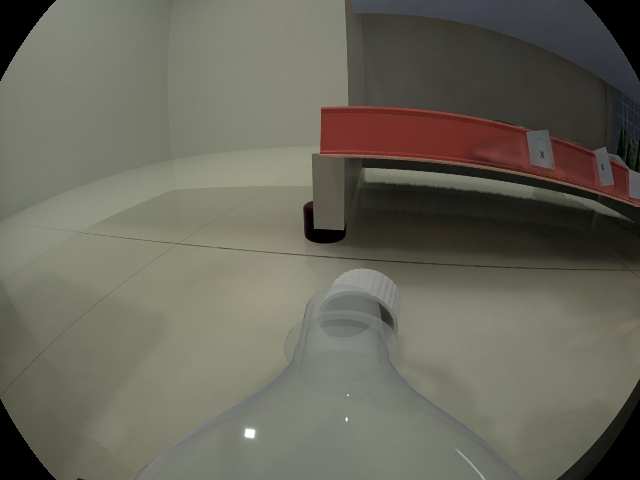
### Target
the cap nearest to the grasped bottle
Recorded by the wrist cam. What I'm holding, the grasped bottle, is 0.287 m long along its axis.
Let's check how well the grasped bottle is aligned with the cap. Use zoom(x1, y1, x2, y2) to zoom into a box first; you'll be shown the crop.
zoom(200, 170, 510, 480)
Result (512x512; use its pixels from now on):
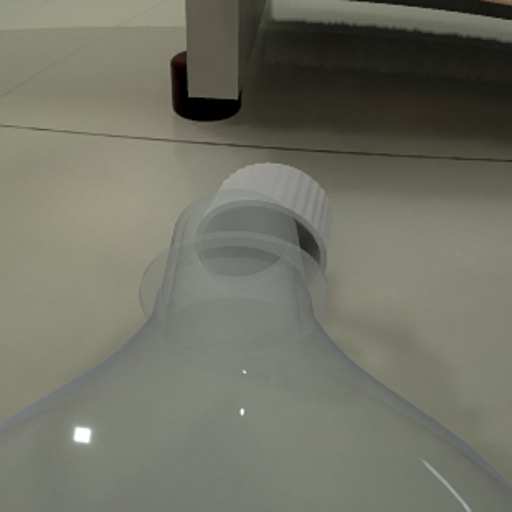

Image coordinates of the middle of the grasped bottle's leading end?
(235, 239)

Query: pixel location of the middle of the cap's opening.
(259, 255)

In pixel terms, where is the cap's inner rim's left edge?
(201, 233)

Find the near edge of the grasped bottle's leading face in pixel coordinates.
(251, 190)

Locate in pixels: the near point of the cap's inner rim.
(277, 210)

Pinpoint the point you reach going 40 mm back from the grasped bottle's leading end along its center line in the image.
(228, 426)

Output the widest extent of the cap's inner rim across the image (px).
122 px

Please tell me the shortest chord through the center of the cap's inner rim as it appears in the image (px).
87 px

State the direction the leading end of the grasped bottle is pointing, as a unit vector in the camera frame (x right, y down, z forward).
[0.09, -0.40, 0.91]

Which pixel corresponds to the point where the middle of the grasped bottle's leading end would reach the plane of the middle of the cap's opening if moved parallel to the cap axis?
(241, 225)

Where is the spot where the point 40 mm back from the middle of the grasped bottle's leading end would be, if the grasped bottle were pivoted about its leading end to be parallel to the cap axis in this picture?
(152, 413)

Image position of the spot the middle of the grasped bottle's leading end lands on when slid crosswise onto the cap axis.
(253, 270)

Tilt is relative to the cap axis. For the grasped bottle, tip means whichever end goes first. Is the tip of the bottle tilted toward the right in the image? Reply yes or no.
no

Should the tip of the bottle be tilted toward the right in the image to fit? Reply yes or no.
yes

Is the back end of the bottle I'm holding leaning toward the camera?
Yes.

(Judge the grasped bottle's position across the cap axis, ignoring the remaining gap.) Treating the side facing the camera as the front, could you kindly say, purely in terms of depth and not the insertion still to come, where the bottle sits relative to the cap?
In front of it
